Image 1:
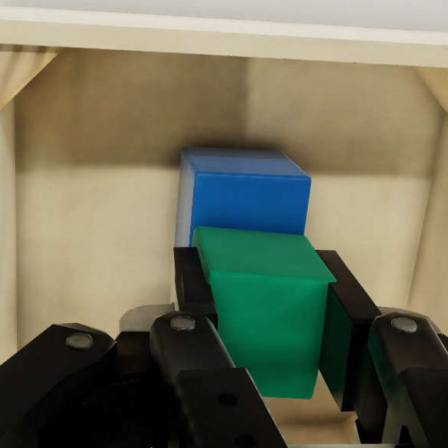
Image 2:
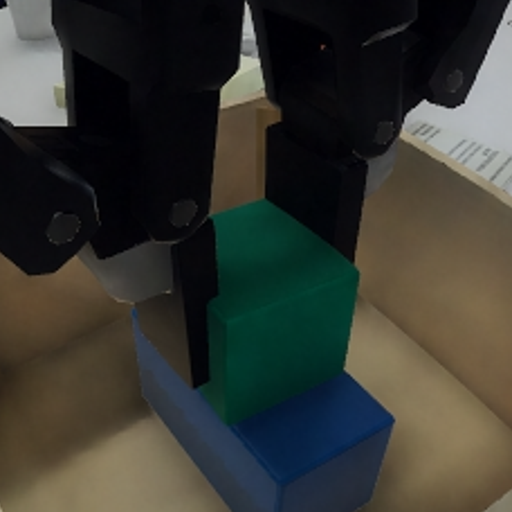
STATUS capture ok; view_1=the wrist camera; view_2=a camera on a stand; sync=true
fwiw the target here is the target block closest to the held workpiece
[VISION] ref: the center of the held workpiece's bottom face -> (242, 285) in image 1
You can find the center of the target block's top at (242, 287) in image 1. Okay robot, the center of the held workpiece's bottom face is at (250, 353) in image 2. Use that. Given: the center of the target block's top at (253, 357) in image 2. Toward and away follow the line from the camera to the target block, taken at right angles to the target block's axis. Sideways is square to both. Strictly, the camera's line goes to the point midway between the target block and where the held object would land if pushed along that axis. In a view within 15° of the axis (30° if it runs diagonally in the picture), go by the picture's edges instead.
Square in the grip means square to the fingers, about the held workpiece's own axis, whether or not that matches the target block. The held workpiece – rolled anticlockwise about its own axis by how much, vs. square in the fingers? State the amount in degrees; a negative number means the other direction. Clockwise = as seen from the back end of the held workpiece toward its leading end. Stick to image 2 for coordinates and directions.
-5
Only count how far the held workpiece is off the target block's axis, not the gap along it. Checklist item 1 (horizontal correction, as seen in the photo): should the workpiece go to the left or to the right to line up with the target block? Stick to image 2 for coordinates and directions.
Right
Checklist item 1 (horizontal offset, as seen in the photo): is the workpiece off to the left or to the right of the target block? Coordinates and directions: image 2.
Left
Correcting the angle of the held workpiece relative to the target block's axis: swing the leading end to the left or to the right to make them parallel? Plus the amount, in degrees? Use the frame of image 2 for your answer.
0 deg
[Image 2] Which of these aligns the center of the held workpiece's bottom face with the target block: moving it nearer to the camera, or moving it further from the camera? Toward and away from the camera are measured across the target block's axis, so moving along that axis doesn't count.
Nearer
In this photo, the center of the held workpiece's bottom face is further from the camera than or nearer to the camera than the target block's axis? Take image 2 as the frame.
Further
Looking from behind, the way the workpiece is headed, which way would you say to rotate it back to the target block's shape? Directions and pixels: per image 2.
Counterclockwise.
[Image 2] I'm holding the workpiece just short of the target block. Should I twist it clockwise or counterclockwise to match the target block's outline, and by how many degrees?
Counterclockwise, 3 degrees.
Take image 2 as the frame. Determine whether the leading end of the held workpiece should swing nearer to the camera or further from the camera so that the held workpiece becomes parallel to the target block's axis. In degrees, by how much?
0 deg
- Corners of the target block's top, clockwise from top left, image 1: (194, 171), (313, 177), (284, 388), (177, 387)
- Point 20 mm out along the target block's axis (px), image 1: (256, 323)
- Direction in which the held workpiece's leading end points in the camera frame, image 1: [-0.08, -0.35, 0.93]
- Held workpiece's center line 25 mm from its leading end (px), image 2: (251, 261)
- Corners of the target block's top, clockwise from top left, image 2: (127, 308), (232, 262), (398, 418), (280, 488)
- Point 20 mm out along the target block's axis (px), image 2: (254, 286)
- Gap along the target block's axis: 0.7 mm
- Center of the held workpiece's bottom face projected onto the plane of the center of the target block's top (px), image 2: (250, 355)
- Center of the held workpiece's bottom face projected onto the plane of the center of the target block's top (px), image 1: (241, 283)
